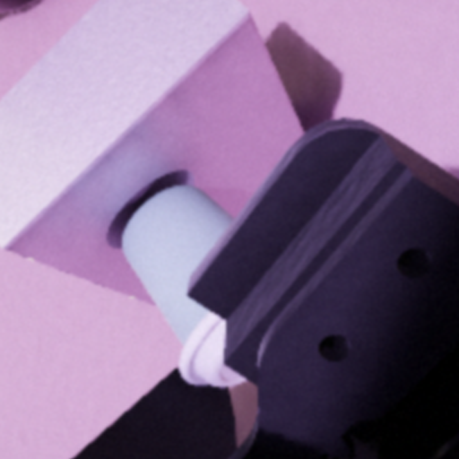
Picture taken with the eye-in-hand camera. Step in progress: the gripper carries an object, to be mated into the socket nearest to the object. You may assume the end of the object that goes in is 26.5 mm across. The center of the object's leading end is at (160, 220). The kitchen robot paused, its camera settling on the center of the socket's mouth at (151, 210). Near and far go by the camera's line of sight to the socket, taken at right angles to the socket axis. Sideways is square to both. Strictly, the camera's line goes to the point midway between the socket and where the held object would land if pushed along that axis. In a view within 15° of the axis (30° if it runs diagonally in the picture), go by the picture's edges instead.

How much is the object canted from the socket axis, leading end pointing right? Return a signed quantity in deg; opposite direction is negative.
0
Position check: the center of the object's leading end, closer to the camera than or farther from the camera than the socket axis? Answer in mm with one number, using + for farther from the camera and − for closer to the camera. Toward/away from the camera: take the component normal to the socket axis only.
0
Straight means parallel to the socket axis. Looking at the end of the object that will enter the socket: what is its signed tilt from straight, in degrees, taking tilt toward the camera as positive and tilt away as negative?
-9°
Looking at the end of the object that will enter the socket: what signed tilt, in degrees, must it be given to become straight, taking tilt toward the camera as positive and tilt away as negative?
9°
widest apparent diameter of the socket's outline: 110 px
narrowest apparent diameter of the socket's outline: 42 px
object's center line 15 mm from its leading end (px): (196, 261)
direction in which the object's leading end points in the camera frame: [-0.49, -0.67, 0.56]
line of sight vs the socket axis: 67°
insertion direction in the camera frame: [-0.55, -0.72, 0.42]
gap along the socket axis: 4 mm
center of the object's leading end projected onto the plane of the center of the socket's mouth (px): (151, 209)
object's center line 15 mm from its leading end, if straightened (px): (198, 264)
